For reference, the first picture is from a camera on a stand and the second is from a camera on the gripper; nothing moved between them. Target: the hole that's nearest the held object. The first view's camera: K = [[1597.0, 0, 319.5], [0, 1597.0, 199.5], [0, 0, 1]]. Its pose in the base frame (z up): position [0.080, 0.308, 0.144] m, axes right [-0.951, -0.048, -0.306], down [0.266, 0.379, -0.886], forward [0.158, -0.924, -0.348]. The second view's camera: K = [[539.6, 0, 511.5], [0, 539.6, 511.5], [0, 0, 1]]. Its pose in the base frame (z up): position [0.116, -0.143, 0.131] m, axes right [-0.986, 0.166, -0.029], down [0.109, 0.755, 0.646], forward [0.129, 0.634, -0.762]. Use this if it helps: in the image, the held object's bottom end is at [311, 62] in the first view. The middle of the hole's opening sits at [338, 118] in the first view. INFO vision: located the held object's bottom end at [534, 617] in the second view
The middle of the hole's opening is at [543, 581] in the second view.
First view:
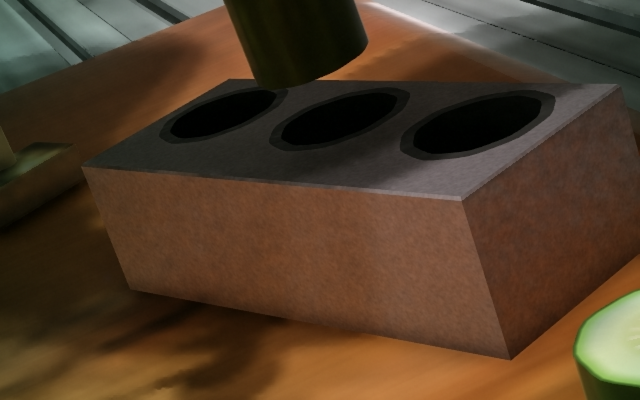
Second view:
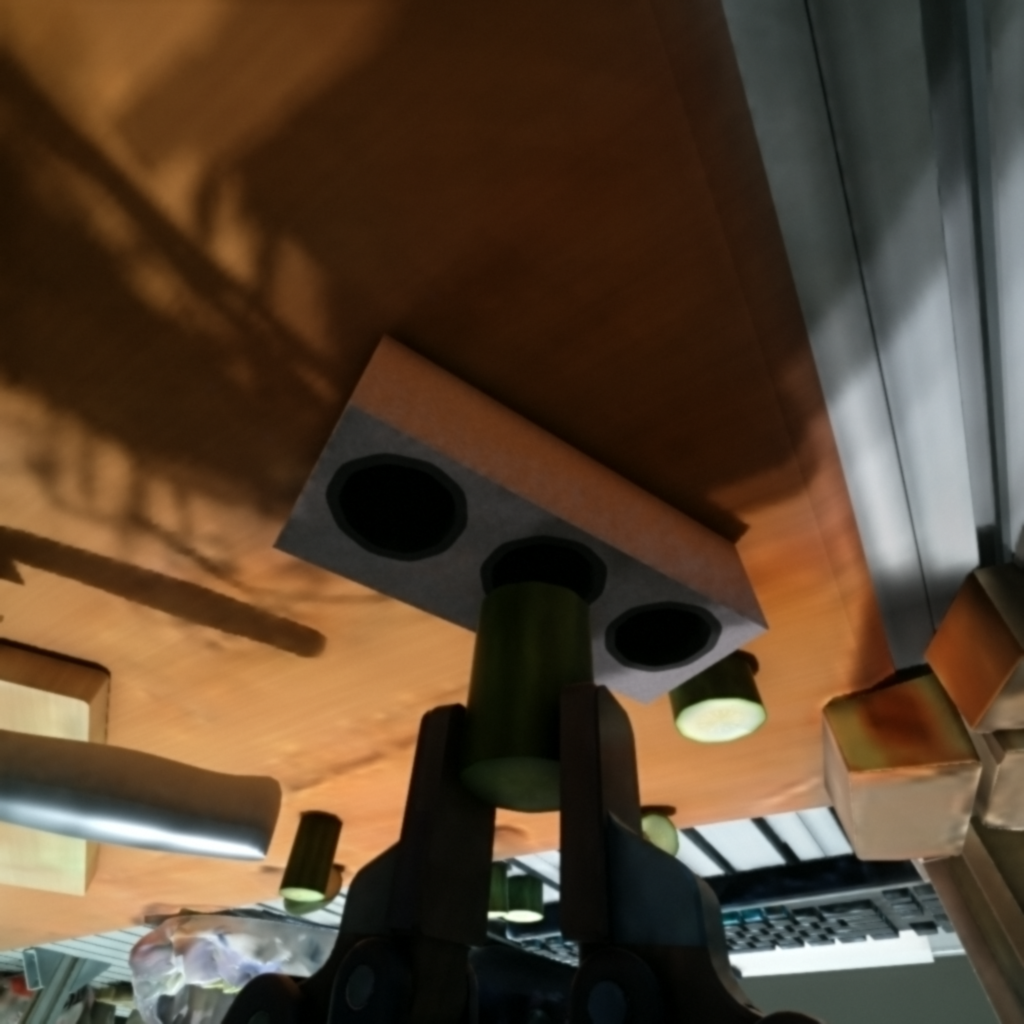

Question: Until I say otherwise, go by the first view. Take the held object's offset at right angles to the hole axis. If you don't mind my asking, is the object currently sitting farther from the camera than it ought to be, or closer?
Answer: farther
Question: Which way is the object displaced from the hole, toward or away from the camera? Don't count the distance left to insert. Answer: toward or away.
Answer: away
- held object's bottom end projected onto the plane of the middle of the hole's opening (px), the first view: [330, 117]
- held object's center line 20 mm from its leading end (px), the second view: [531, 691]
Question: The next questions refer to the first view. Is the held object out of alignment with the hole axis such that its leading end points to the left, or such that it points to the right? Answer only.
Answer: right
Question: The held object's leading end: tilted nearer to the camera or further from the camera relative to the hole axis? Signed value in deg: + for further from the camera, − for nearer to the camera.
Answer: 1
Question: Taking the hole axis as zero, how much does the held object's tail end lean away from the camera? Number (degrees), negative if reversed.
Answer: -1
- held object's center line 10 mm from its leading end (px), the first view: [296, 22]
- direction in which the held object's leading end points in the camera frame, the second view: [0.06, -0.67, 0.74]
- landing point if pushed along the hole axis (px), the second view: [534, 575]
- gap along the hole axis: 13.8 mm
